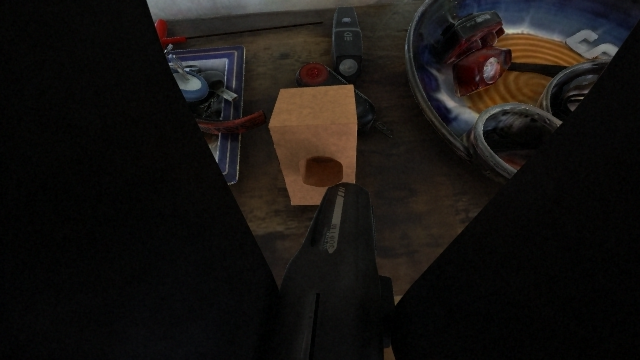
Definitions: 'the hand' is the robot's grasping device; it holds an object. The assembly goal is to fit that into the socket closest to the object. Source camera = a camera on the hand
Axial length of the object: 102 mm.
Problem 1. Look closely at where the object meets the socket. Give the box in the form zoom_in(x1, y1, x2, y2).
zoom_in(200, 60, 500, 360)
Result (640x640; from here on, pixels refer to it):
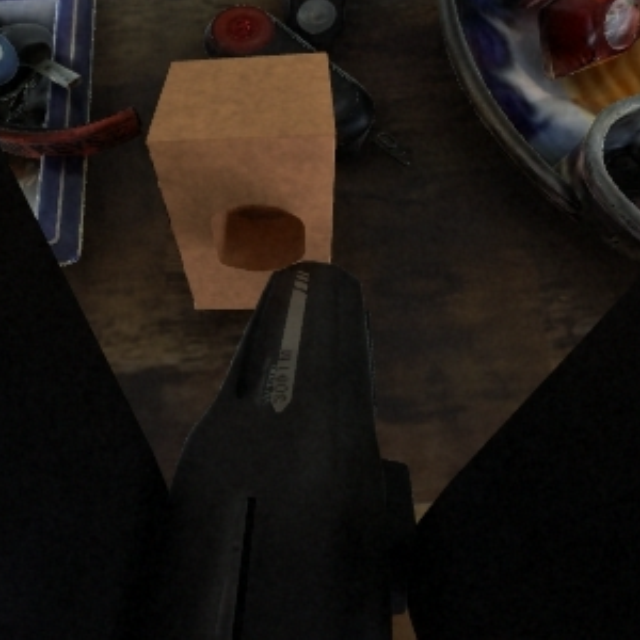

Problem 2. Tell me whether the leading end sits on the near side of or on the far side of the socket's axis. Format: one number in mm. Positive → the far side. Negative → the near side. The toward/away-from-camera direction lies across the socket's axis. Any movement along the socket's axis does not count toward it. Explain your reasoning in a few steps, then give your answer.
Leading end at (313, 300), socket at (256, 240)
Gap along the axis ≈ 24.6 mm
Pushed straight in, it lands at (310, 237)
Its miss has a component of 3.1 px to the near side
Scale that way ≈ 2.18 px/mm
Offset = 3.1 / 2.18 = 1.4 mm
So: -1.4

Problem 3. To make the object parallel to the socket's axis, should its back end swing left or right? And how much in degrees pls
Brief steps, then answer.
Leading end at (313, 300)
50 mm back along its center line: (296, 438)
If it were straight, that would be at (320, 488)
The difference has a component of 27.3 px left
At about 4.91 px/mm, that's 27.3 / 4.91 = 5.6 mm
Its back end leans asin(5.6 / 50) = 6° that way, so its leading end points right
So: 6° right

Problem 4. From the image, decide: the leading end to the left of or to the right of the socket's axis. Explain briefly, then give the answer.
Leading end at (313, 300), socket at (256, 240)
Gap along the axis ≈ 24.6 mm
Pushed straight in, it lands at (310, 237)
Its miss has a component of 54.3 px right
Scale that way ≈ 3.16 px/mm
Offset = 54.3 / 3.16 = 17.2 mm
So: right

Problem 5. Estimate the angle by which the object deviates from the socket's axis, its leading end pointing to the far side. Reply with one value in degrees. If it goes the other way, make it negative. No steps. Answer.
21

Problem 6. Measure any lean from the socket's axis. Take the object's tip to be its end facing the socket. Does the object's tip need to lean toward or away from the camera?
It needs to lean toward the camera.

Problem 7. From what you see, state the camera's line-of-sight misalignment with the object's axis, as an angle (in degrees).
33

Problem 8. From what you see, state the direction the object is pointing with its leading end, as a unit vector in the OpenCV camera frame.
[0.16, -0.46, 0.87]

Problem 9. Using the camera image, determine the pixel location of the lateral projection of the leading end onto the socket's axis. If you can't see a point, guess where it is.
(252, 302)
